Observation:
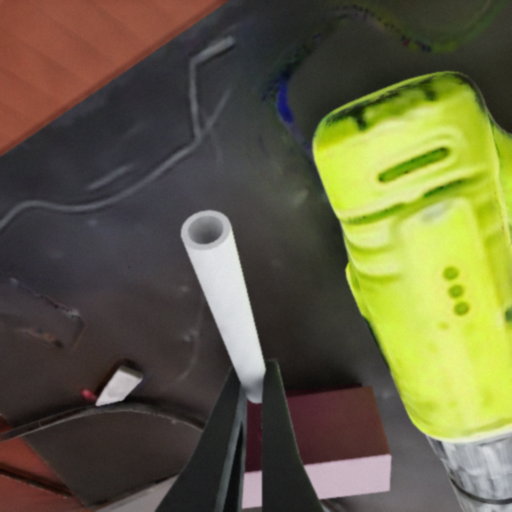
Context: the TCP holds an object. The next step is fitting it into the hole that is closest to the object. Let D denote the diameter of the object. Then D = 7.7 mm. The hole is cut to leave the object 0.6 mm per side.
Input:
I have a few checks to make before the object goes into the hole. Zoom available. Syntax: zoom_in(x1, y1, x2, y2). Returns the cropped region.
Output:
zoom_in(160, 240, 370, 450)
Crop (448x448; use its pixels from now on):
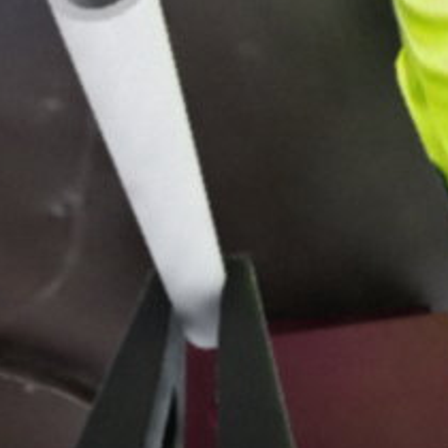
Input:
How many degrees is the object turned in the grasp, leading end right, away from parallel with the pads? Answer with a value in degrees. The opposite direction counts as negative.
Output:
1
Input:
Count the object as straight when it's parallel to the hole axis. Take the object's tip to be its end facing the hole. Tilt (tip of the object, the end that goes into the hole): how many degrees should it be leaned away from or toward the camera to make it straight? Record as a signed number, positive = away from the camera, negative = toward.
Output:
-14°
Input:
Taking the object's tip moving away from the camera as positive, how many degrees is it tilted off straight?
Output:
14°
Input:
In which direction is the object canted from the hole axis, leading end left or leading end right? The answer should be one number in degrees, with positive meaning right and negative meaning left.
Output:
0
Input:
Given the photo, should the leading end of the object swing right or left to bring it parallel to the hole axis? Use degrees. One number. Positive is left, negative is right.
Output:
0
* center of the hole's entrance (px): (236, 408)
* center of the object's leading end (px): (208, 320)
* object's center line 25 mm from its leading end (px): (187, 256)
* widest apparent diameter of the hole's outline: 57 px
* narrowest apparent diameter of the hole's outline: 53 px
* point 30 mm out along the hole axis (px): (201, 308)
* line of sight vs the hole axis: 27 degrees
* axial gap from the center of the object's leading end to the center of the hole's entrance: 26.0 mm
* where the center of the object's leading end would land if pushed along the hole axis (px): (237, 406)
